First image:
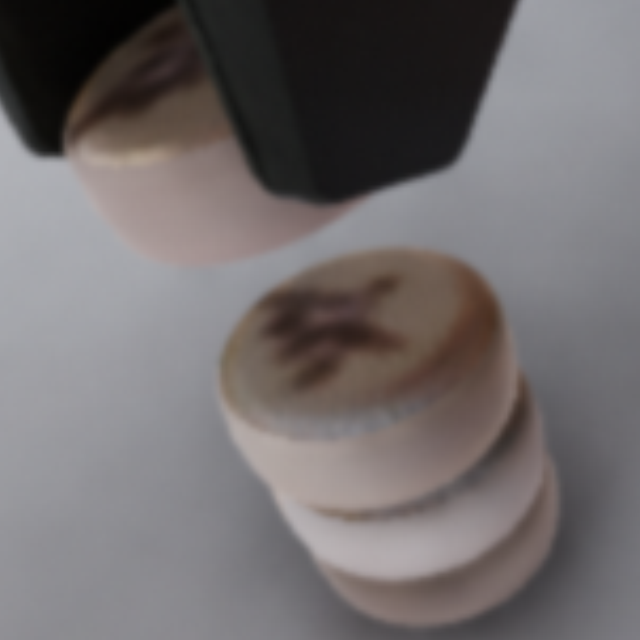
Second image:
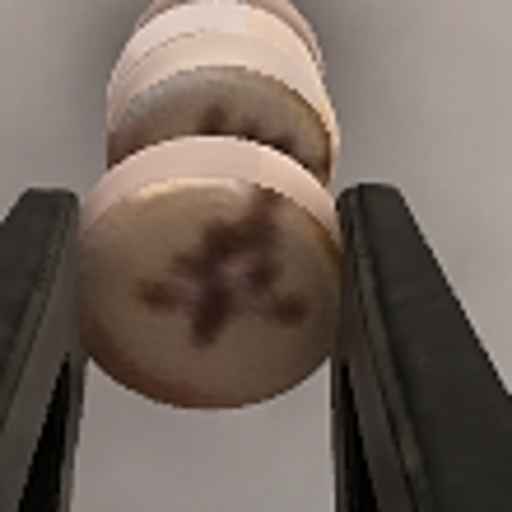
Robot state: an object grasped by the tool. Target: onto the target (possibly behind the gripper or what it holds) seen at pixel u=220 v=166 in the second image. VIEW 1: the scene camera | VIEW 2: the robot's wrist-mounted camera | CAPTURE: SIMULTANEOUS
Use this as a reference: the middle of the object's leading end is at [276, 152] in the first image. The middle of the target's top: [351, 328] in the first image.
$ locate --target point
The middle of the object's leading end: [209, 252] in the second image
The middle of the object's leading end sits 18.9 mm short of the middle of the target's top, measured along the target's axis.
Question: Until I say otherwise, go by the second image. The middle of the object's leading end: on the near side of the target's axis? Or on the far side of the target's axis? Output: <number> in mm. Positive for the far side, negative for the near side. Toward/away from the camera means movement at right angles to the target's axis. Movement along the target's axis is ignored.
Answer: -2
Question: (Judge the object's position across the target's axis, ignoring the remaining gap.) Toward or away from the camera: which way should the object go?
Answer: Away from the camera
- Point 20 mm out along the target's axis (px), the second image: [216, 271]
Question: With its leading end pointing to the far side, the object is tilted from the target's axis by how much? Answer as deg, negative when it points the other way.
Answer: 8
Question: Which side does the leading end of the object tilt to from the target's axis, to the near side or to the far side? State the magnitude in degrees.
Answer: Far side, 8 degrees
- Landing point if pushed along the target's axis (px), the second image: [214, 154]
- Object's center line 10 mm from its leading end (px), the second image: [207, 304]
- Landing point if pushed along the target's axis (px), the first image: [345, 341]
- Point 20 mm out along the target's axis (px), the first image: [280, 128]
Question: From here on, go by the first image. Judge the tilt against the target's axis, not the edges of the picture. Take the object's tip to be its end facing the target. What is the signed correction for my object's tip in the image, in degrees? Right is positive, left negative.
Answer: -7°
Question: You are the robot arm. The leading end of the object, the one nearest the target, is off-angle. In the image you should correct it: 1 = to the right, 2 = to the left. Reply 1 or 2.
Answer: 2
